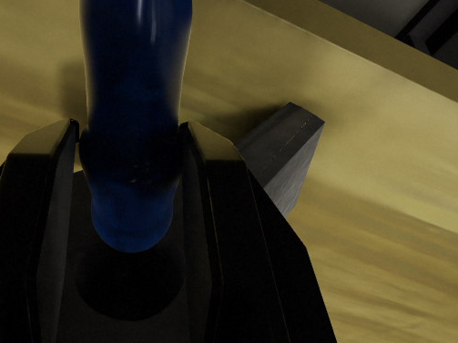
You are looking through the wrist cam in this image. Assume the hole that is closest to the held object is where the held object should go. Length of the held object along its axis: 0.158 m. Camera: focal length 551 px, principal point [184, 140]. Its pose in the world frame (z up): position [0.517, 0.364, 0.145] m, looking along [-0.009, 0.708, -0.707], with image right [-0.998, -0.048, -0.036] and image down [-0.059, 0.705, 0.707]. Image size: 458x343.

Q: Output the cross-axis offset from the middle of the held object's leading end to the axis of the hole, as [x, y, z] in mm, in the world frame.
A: [0.0, 0.0, 3.4]
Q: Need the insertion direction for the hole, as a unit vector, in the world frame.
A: [0.03, 1.00, 0.00]
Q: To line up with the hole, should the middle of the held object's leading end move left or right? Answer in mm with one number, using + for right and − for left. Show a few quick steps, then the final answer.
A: Leading end at [131, 228], hole at [129, 269]
Gap along the axis ≈ 12.6 mm
Pushed straight in, it lands at [131, 257]
Its miss has a component of 1.2 px right
Scale that way ≈ 3.97 px/mm
Offset = 1.2 / 3.97 = 0.3 mm
So: -0.3
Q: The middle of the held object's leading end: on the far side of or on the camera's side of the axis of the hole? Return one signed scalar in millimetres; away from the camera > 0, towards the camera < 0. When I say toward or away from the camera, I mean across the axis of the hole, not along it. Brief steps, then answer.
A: Leading end at [131, 228], hole at [129, 269]
Gap along the axis ≈ 12.6 mm
Pushed straight in, it lands at [131, 257]
Its miss has a component of 11.5 px away from the camera
Scale that way ≈ 3.43 px/mm
Offset = 11.5 / 3.43 = 3.4 mm
So: 3.4
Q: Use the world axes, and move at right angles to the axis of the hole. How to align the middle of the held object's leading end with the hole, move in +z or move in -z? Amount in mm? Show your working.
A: Move right ≈ -0.3 mm, along [-1.00, 0.03, -0.09]
Move away from the camera ≈ -3.4 mm, along [0.09, 0.00, -1.00]
z: -0.3 × -0.09 + -3.4 × -1.0 = 3.4 mm
So: +z, 3.4 mm
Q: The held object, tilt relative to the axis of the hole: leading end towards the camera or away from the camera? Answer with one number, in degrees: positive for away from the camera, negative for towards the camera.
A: -1
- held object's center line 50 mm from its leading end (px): [135, 58]
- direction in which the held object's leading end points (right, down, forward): [-0.08, 0.71, 0.70]
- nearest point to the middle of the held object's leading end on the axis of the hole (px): [130, 240]
